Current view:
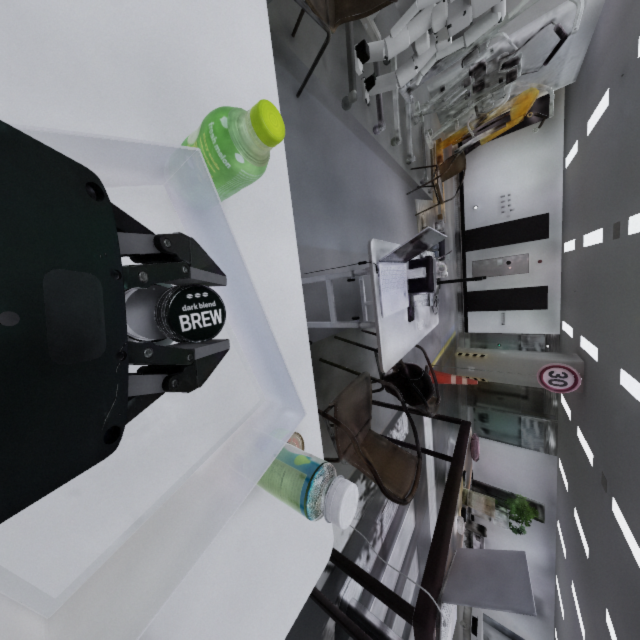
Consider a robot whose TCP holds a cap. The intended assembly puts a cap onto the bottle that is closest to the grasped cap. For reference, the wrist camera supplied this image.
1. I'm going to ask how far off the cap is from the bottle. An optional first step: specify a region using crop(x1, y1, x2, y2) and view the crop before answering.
crop(80, 240, 280, 440)
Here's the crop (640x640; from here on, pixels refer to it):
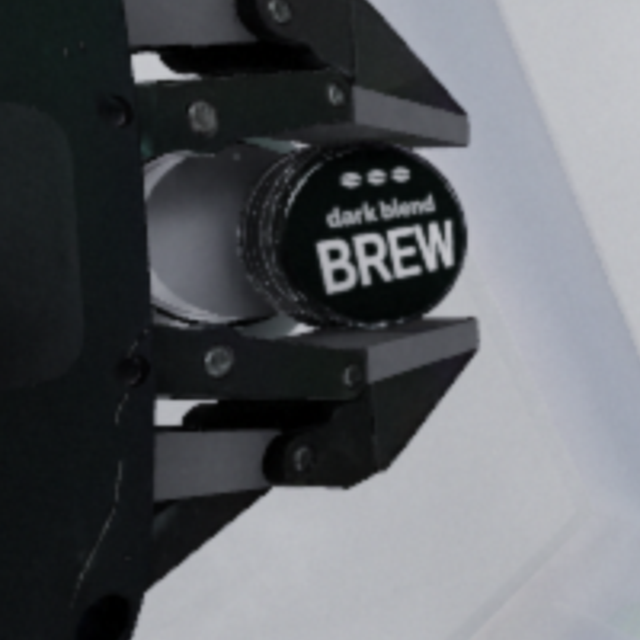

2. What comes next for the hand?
Move the cap 2.4 mm toward the top of the picture and 14.9 mm toward the viewer. Then guide it straight on.

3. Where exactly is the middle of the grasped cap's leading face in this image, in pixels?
x=340, y=236

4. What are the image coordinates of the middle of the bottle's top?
x=251, y=231

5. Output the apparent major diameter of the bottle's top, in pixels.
202

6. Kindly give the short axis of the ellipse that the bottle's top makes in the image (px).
171

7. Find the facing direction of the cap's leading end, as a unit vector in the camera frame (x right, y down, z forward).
[-0.81, 0.00, 0.59]

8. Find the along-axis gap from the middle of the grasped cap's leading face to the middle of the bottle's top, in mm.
3.0

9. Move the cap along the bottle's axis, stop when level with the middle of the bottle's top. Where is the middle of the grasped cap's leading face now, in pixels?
x=334, y=237

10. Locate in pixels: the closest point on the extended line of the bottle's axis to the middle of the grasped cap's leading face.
x=257, y=231

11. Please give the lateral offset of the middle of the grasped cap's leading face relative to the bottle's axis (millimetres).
15.0
